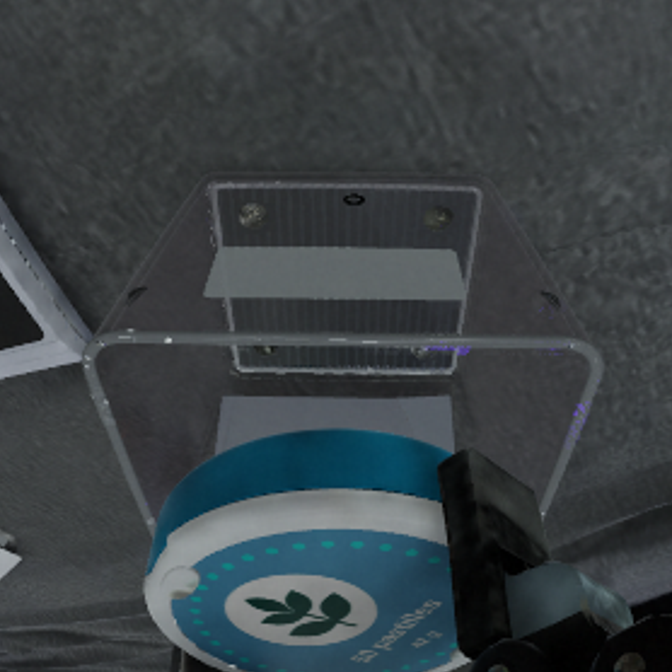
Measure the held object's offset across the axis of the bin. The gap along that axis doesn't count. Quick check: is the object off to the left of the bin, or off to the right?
It's off to the left.
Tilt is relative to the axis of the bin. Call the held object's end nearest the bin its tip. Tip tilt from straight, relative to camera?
5° away from the camera.
